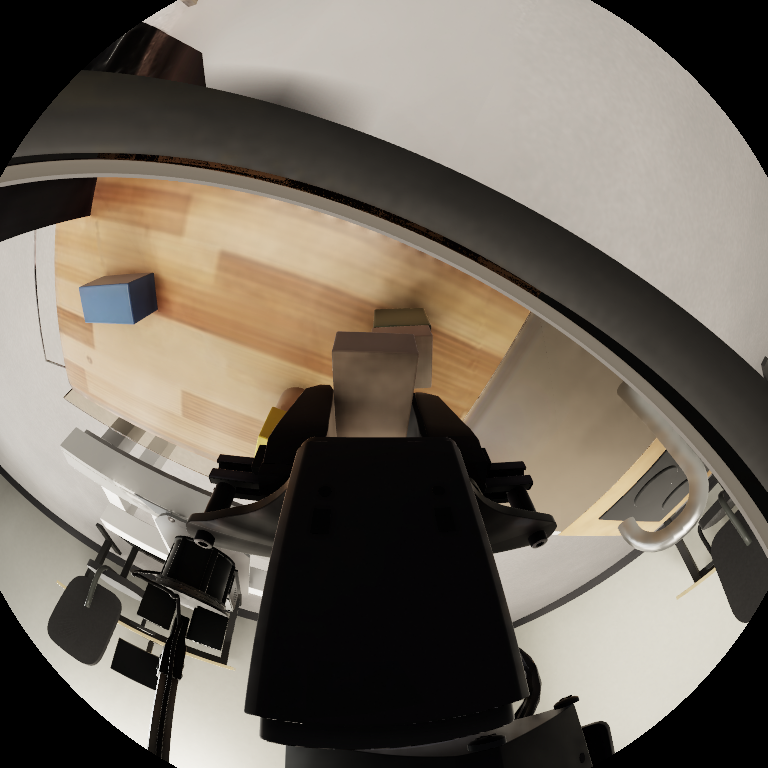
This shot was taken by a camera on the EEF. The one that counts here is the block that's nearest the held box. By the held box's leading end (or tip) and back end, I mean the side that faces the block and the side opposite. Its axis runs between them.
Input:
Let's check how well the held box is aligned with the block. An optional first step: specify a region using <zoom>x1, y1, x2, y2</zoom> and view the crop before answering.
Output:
<zoom>290, 280, 490, 480</zoom>
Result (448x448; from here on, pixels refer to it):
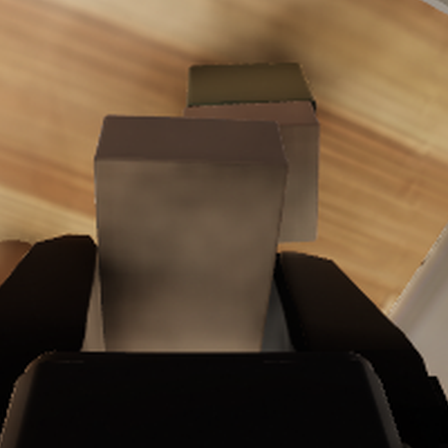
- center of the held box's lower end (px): (184, 259)
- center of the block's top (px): (253, 189)
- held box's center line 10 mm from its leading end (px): (184, 295)
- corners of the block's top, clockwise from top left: (180, 129), (322, 123), (318, 243), (190, 250)
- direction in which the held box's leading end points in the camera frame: [-0.03, -0.59, 0.80]
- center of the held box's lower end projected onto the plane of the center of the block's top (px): (186, 194)
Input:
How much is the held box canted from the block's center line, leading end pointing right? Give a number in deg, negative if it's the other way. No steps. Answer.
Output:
-1
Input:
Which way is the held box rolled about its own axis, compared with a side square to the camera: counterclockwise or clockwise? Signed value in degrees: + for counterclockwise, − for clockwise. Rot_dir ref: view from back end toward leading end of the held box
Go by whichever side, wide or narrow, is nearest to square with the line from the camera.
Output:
-2
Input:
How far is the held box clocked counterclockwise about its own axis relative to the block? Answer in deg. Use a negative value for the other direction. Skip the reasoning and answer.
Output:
-6
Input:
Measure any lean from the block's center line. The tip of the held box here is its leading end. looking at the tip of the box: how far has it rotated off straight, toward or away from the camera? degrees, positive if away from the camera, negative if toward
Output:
-5°
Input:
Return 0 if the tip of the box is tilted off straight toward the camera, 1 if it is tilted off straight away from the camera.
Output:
0
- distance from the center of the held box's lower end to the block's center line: 14.5 mm
